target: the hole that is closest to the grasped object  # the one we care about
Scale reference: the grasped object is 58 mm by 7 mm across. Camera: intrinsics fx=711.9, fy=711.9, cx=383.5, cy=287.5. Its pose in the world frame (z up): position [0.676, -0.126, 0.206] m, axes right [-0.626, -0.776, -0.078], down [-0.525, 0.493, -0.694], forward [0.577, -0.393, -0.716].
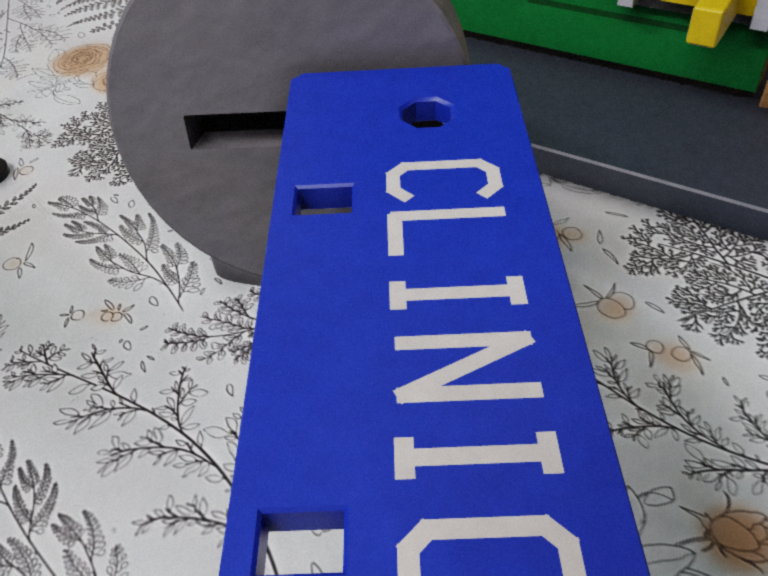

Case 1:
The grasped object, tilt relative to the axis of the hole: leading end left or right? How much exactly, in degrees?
left, 8°
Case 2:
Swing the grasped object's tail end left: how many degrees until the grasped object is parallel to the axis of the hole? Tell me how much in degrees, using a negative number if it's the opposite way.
8
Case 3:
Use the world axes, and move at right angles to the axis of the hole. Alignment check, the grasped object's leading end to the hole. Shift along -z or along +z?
-z
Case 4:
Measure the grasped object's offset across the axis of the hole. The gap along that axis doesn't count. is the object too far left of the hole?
no
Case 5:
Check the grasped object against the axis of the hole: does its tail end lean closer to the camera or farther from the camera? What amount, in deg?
farther, 11°
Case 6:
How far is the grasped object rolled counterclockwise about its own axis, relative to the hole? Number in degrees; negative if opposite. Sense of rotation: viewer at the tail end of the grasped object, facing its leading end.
-1
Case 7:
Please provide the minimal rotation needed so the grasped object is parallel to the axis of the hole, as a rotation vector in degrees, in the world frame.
[8, 10, -3]
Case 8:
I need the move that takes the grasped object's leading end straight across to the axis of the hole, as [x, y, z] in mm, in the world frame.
[19.3, 26.6, -13.4]
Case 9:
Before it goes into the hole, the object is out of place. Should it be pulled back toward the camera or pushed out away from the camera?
Pushed out
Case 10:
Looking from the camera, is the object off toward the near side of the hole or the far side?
Near side
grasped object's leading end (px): (400, 79)
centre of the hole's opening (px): (290, 128)
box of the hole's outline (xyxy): [183, 106, 397, 149]
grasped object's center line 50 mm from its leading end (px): (407, 195)
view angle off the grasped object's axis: 30°
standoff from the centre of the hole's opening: 4 mm
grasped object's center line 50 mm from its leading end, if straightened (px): (390, 151)
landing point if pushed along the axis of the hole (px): (400, 75)
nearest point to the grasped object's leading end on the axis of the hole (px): (288, 133)
